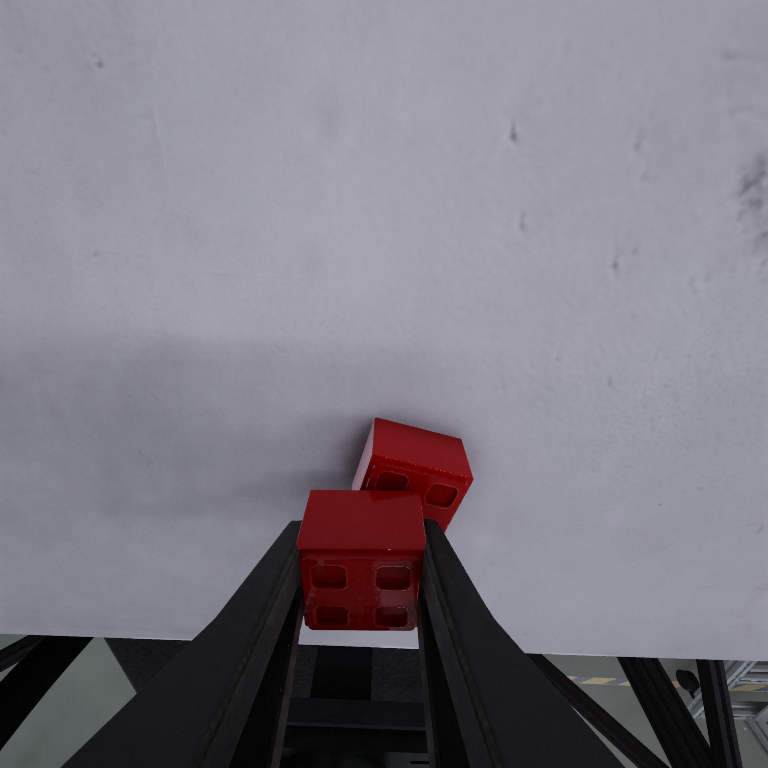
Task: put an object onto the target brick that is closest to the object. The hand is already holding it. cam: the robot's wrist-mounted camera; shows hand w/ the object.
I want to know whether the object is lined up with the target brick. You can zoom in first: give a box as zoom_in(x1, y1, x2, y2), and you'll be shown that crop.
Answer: zoom_in(240, 330, 550, 640)
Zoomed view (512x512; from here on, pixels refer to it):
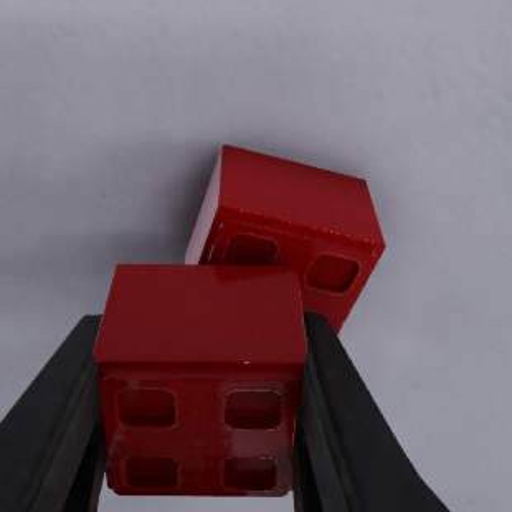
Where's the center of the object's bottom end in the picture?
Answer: (206, 328)
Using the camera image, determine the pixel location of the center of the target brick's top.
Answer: (277, 295)
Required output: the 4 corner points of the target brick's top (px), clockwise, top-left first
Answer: (223, 218), (380, 256), (323, 360), (182, 330)
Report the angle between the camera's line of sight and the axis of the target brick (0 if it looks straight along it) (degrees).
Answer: 47°
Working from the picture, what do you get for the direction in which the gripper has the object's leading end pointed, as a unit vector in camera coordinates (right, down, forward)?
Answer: [0.00, -0.44, 0.90]
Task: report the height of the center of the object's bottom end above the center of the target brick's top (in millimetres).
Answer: 3 mm
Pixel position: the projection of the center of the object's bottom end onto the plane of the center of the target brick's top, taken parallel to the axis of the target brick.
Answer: (207, 314)
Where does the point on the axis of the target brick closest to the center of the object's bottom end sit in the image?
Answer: (278, 308)
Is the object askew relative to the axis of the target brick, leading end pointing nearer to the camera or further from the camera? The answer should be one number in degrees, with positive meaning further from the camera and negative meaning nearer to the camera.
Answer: 1
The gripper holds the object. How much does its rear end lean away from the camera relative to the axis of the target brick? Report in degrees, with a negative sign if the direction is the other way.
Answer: -1
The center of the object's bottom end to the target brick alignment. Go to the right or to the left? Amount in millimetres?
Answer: Right, 13 mm
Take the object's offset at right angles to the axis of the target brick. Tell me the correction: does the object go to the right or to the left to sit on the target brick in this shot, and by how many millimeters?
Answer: To the right, 13 millimeters
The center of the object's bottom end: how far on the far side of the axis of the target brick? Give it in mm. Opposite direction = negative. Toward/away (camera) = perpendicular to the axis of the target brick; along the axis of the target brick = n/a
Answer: 5
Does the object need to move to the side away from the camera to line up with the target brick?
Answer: No
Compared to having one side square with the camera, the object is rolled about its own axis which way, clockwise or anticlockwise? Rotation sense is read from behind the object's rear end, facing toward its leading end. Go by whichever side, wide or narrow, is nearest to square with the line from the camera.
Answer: Anticlockwise
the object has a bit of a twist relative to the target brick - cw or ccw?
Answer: ccw
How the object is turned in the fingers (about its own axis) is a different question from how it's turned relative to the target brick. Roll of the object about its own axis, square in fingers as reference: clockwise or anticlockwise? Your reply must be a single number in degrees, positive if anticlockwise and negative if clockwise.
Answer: 1
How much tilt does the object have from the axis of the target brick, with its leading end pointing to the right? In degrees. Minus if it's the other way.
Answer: -1
